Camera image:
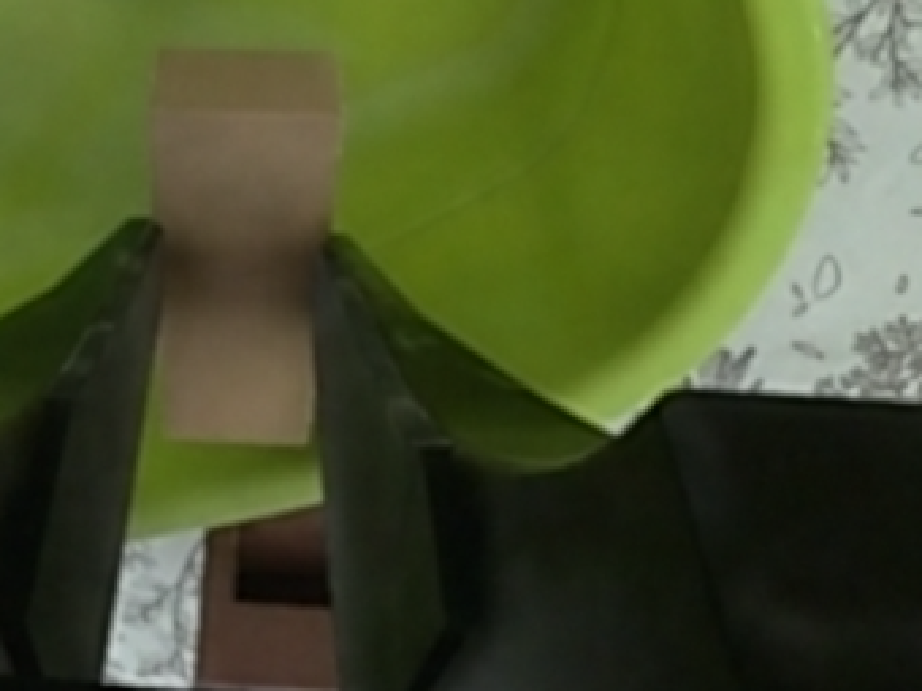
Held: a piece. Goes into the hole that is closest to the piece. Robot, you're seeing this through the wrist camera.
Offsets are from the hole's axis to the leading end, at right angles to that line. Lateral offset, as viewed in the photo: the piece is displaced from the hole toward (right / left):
Left
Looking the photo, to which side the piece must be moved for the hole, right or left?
Right
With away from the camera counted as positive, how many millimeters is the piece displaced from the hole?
2.0 mm
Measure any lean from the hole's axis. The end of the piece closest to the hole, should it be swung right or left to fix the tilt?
It should be swung right.
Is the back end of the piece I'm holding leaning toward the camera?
No.
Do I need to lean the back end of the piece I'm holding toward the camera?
Yes.
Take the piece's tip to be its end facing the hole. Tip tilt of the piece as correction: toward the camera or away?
As correction, the tip should be tilted 7° away from the camera.
